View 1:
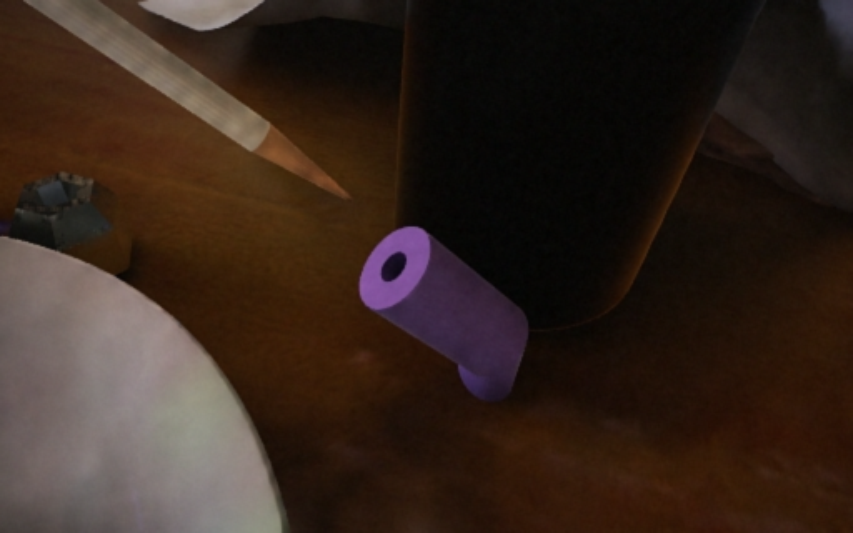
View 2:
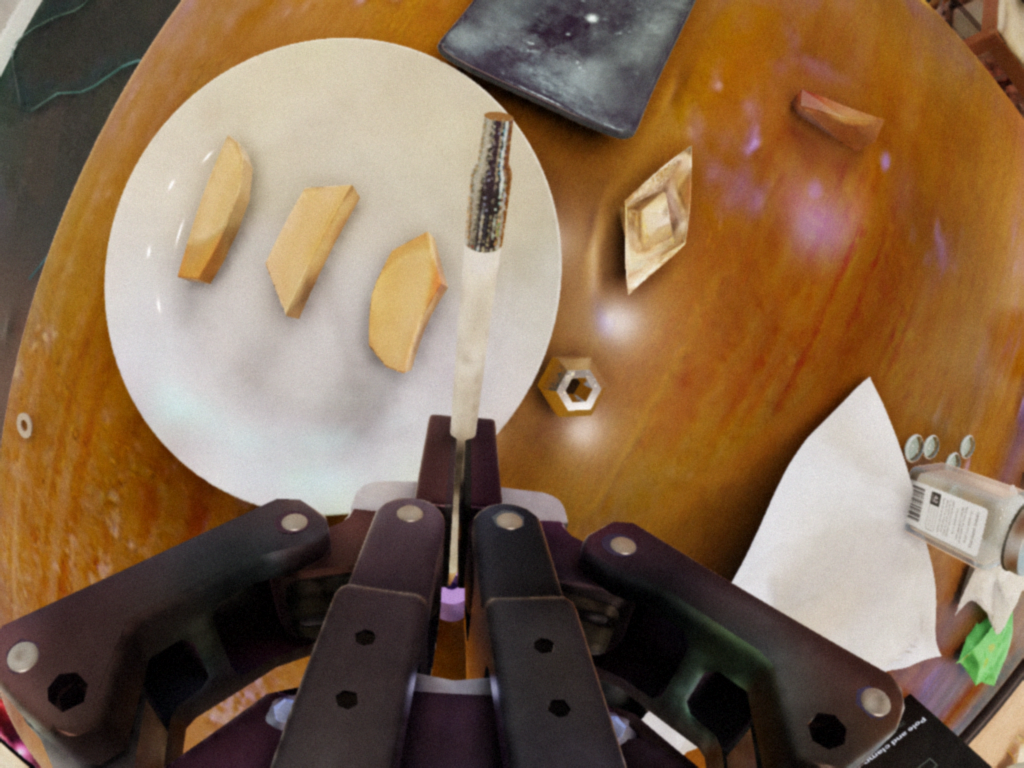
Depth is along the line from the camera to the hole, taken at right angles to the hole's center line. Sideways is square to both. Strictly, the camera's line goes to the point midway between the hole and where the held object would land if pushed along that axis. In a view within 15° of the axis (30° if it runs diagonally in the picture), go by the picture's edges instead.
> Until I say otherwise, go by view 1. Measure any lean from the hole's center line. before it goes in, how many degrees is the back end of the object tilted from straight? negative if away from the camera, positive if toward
-3°
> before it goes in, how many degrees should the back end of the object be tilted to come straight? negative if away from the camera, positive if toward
+3°
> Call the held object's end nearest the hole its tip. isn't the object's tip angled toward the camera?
yes
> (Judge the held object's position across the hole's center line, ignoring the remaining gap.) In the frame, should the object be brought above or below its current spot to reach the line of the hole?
Below
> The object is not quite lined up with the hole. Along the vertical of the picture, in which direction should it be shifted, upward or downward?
Downward
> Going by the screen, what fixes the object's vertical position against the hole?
Bring it lower
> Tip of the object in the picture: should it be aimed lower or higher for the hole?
lower
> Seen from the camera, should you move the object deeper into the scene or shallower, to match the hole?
Deeper
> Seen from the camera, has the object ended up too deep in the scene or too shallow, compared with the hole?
Too shallow
